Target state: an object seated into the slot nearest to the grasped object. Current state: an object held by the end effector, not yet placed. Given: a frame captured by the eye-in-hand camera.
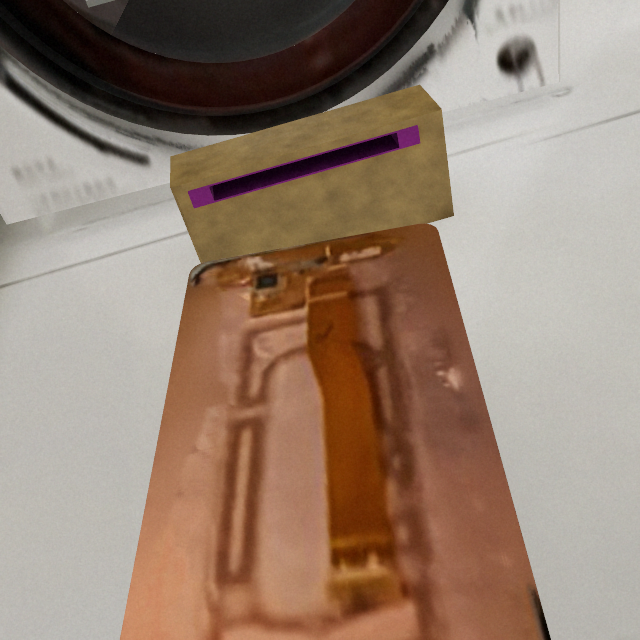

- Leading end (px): (311, 246)
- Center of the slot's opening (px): (304, 167)
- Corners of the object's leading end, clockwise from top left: (197, 262), (428, 221), (429, 230), (200, 270)
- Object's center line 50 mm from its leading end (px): (315, 368)
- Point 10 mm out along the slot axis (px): (308, 177)
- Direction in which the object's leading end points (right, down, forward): [-0.03, -0.66, 0.75]
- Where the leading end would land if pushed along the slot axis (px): (279, 144)
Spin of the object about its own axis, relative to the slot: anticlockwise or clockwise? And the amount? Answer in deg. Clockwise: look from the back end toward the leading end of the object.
Clockwise, 1 degree
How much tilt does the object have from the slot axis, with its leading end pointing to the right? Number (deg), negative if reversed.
9
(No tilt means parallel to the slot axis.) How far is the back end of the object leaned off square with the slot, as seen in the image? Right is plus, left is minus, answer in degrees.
-9°
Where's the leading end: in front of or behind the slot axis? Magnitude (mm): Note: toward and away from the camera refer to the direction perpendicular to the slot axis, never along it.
In front, 12.4 mm
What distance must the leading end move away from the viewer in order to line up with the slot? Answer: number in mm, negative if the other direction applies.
12.4
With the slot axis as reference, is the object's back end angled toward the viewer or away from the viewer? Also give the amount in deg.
Away, 2 degrees
